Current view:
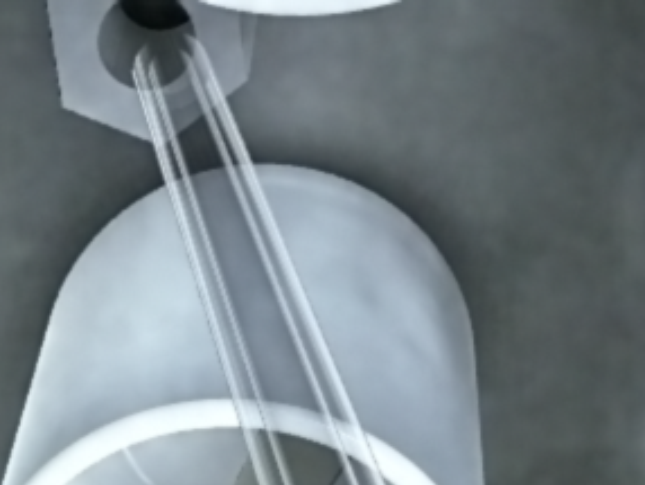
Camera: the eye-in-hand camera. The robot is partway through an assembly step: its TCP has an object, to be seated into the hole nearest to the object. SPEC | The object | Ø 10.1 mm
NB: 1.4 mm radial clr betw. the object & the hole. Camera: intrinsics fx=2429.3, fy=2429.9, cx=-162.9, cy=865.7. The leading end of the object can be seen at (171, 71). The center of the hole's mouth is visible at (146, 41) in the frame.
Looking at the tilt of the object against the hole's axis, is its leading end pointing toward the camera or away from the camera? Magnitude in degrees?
away, 5°

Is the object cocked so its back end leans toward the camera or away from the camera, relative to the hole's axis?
toward

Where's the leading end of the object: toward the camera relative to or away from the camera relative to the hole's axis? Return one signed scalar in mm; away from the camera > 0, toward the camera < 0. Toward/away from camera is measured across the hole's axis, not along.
+3

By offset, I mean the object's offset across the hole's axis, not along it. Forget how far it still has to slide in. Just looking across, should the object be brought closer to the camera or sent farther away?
closer

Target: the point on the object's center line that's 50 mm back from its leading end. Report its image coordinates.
(214, 190)

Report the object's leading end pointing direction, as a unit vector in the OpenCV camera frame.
[0.02, -0.55, 0.84]

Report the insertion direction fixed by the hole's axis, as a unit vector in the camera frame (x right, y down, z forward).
[0.18, -0.58, 0.79]

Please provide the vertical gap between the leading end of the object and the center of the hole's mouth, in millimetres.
1 mm

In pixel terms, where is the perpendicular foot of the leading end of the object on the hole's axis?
(145, 43)

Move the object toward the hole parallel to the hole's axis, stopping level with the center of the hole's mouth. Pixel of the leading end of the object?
(171, 68)

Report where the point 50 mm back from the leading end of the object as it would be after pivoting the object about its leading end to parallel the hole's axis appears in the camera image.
(139, 211)
